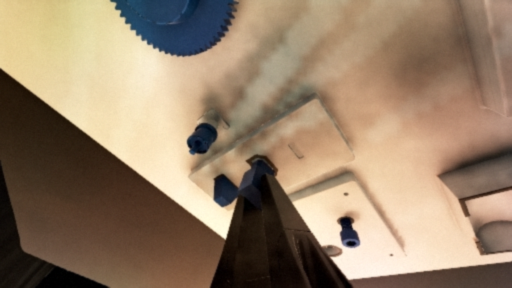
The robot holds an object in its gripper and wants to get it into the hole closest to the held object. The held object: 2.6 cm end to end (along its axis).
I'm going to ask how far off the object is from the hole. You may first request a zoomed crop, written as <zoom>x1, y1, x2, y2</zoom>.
<zoom>210, 120, 310, 220</zoom>
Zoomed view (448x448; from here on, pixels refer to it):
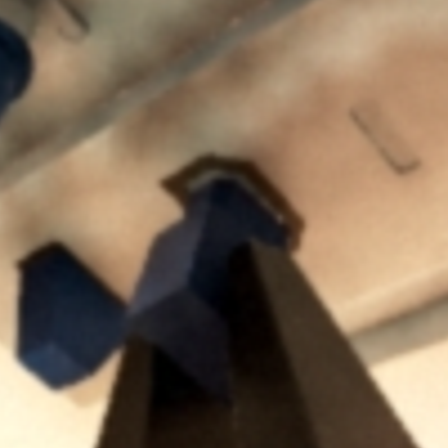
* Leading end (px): (244, 215)
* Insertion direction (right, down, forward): [0.16, -0.56, 0.82]
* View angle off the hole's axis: 42 degrees
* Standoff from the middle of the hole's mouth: 3.3 mm
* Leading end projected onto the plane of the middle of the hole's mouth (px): (247, 201)
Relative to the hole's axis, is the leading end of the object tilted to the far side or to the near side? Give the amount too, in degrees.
Near side, 1 degree
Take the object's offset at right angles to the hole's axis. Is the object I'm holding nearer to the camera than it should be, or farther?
It's nearer than it should be.
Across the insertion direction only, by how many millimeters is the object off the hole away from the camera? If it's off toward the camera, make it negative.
-2.4 mm
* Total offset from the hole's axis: 2.6 mm
